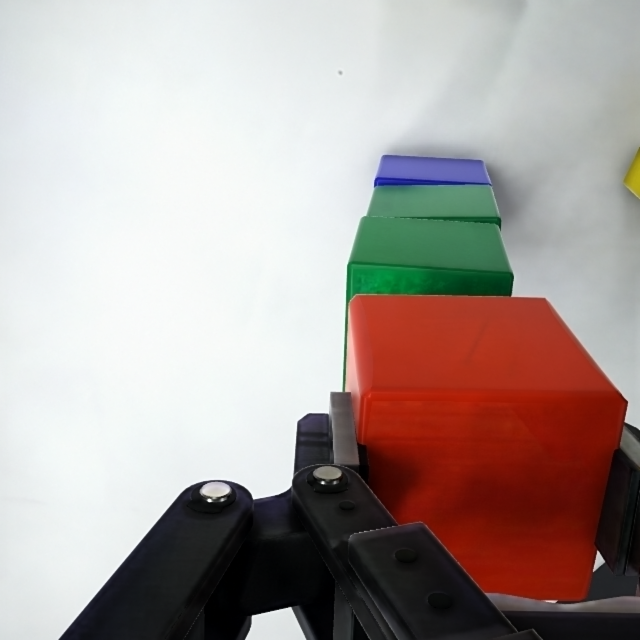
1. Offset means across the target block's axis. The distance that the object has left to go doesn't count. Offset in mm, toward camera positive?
6.2 mm
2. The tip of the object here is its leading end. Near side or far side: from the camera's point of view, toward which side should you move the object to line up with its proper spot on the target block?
Far side
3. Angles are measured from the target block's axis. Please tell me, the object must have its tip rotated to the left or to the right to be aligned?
To the right.
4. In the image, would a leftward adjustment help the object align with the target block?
Yes
